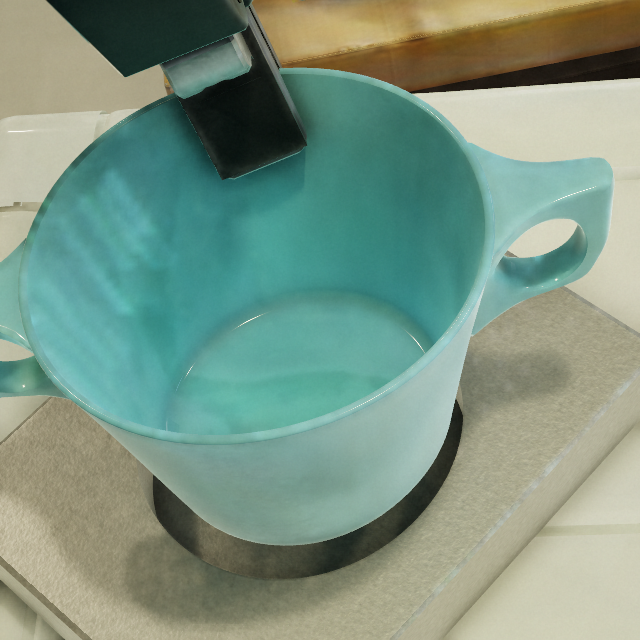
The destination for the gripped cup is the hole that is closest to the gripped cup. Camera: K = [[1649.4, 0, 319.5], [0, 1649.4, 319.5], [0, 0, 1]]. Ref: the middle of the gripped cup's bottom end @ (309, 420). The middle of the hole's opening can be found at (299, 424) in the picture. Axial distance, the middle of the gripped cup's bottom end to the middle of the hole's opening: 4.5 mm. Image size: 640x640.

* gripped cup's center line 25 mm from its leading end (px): (291, 355)
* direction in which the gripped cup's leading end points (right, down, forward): [0.15, 0.61, 0.78]
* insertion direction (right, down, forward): [0.14, 0.56, 0.82]
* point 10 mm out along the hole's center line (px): (292, 402)
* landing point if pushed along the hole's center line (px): (311, 430)
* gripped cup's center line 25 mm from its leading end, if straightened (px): (292, 362)
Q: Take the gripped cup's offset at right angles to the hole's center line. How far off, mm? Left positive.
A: -3 mm
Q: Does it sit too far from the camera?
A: No.
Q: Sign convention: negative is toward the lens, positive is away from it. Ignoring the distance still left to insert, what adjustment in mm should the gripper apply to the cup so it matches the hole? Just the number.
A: 2
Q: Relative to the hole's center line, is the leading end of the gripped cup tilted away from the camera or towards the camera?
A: towards
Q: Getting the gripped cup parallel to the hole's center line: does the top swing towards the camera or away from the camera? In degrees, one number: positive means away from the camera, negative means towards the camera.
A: -4
